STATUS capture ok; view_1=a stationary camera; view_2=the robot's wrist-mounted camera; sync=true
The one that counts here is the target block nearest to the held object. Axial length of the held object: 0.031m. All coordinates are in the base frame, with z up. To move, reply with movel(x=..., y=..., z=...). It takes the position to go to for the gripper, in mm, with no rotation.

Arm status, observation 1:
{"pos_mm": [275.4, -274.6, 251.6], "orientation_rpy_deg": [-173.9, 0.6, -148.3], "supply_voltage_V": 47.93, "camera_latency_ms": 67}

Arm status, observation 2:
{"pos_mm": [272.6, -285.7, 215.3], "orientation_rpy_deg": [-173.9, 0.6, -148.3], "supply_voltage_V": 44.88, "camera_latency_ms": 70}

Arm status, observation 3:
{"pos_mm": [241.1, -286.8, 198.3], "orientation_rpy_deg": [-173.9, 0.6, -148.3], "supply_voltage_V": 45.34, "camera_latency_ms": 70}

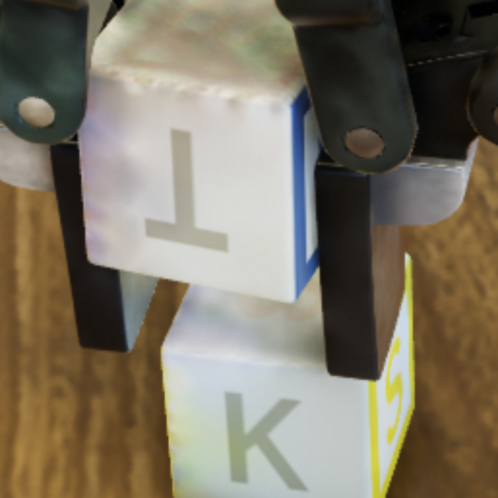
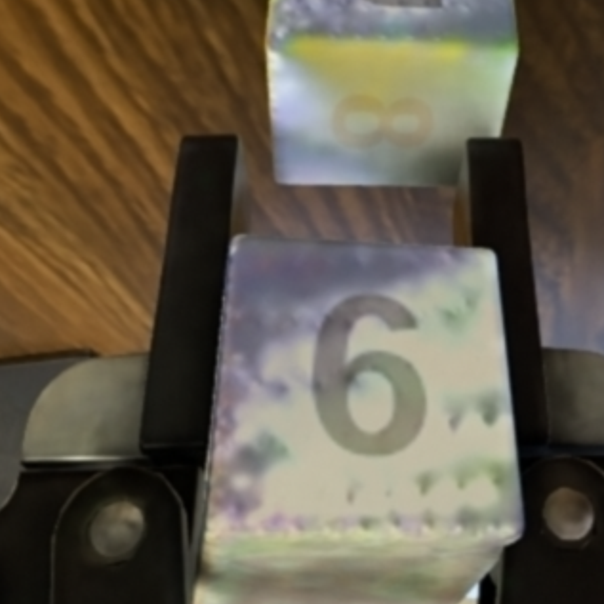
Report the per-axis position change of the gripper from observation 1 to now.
[-34.3, -12.2, -53.3]
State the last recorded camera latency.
70 ms
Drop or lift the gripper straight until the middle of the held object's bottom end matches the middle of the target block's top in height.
movel(x=241.1, y=-286.8, z=179.4)
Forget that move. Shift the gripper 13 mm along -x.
movel(x=228.1, y=-286.8, z=198.3)
